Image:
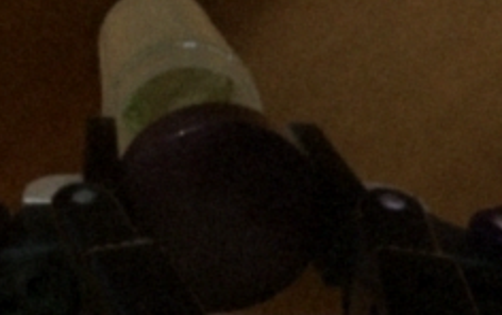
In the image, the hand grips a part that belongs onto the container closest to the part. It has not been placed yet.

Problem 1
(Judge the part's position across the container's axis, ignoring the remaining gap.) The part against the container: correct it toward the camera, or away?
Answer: toward the camera
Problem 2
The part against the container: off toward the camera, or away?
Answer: away
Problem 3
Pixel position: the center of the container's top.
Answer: (188, 133)
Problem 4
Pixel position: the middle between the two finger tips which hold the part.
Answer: (197, 153)
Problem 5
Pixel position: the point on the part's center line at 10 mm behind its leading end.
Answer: (218, 218)
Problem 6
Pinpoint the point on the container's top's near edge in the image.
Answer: (163, 62)
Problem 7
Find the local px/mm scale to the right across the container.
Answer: 4.1
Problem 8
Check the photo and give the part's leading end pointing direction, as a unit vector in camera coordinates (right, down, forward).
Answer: [-0.03, -0.26, 0.96]
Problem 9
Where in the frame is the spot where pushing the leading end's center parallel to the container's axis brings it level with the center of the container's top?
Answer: (197, 157)
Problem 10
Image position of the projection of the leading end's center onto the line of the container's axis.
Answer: (200, 168)
